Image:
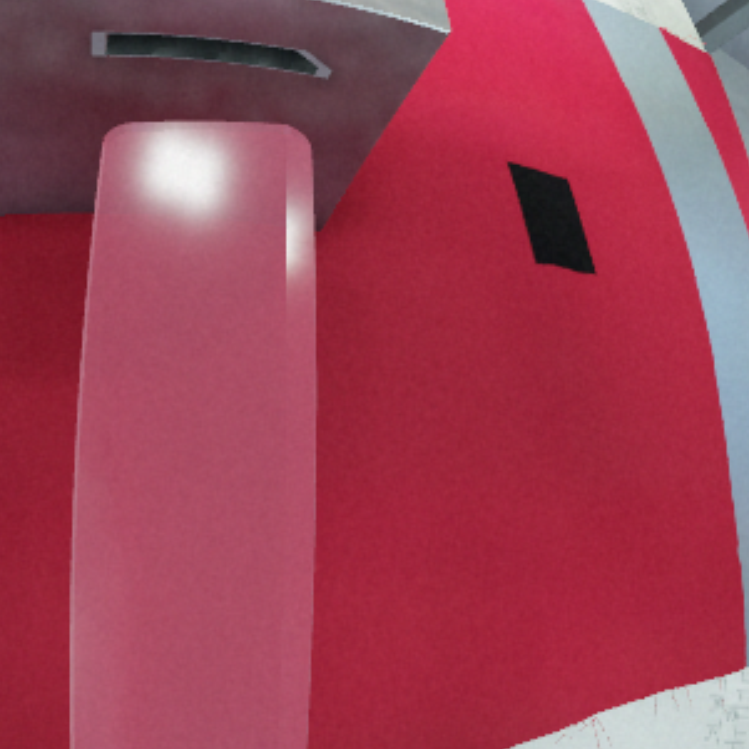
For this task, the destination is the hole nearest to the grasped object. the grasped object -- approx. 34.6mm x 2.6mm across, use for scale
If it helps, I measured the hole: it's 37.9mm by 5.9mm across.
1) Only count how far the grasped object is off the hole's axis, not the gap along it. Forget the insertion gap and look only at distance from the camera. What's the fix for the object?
Move it toward the camera.
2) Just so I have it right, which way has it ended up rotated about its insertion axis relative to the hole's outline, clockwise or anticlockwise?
Anticlockwise
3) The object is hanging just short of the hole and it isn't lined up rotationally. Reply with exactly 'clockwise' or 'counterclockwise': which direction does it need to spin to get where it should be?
clockwise
